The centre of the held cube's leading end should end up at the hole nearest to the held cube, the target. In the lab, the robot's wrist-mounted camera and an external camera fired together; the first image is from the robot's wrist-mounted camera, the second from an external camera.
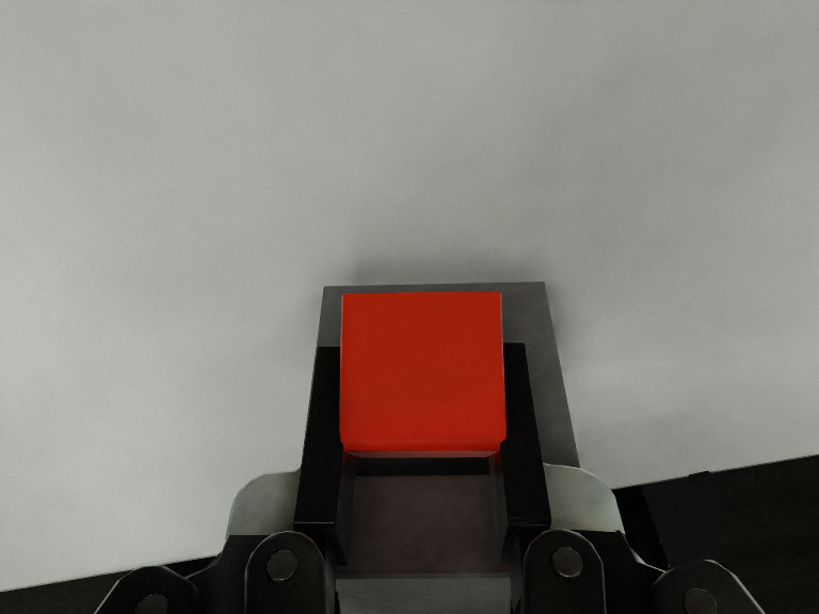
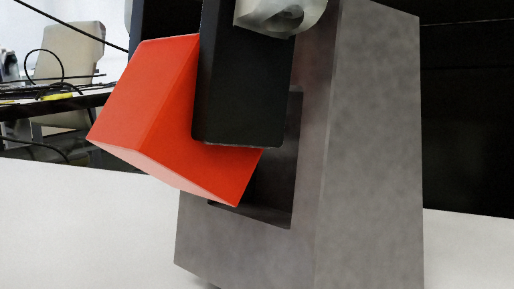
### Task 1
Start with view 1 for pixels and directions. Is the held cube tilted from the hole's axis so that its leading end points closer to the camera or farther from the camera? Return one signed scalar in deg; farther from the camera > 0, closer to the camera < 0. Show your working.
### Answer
If it were straight, the held cube would be seen about 33° from end-on
It's seen about 8° from end-on
Its rear end leans 33 - 8 = 25° closer to the camera, so its leading end points farther from the camera
Answer: 25
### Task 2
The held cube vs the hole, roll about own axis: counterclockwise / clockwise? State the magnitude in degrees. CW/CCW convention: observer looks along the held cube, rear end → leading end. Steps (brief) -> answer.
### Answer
Across its leading end, its midline runs from (356, 391) to (488, 391)
Matched to the hole, that would run from (356, 392) to (488, 390)
So it's rolled about 0°
Answer: 0 deg
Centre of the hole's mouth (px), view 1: (421, 406)
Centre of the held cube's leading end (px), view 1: (422, 391)
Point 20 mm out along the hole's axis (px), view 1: (419, 355)
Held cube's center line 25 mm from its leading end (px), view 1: (422, 372)
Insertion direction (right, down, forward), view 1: [0.03, 0.65, 0.76]
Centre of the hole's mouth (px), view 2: (251, 150)
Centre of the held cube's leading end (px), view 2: (228, 147)
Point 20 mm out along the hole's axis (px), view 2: (186, 147)
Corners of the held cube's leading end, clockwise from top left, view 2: (220, 96), (290, 99), (238, 209), (174, 188)
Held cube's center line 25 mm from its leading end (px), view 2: (153, 97)
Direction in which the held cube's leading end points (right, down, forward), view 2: [0.67, 0.46, 0.58]
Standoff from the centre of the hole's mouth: 7.2 mm
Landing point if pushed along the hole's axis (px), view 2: (250, 148)
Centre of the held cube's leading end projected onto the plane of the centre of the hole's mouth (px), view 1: (423, 408)
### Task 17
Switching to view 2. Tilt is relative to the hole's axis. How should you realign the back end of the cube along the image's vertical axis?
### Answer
Tilt it down
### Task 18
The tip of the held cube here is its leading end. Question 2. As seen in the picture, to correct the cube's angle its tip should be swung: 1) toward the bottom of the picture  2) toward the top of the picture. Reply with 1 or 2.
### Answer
2
